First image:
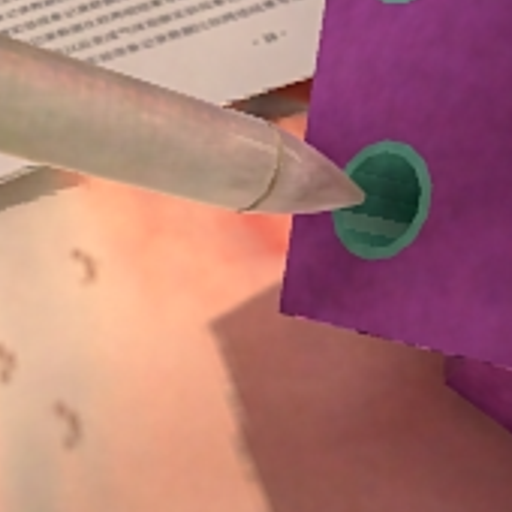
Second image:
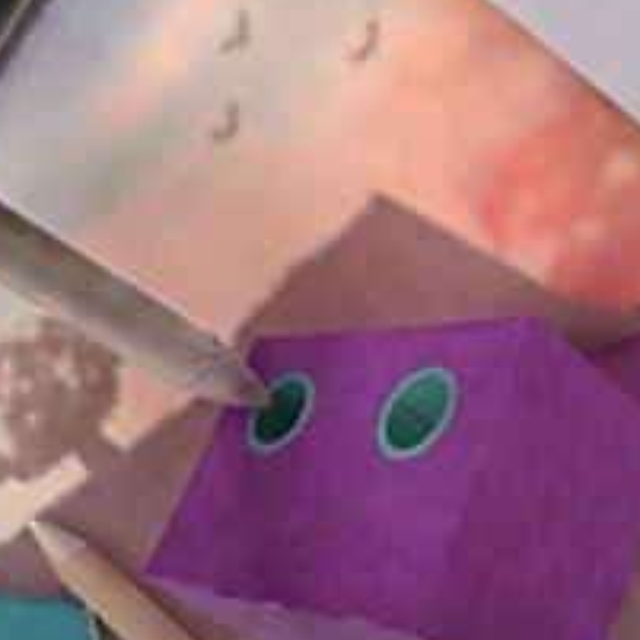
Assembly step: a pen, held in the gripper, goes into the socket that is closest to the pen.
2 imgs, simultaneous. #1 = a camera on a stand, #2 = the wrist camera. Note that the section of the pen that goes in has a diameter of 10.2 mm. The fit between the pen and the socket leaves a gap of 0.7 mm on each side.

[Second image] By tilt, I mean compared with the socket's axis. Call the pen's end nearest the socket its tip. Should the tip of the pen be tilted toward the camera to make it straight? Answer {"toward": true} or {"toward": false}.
{"toward": true}
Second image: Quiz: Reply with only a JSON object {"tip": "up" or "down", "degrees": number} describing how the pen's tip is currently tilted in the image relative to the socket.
{"tip": "up", "degrees": 3.2}
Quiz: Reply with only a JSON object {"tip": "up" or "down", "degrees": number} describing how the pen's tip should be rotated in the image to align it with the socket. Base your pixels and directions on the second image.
{"tip": "down", "degrees": 3.2}
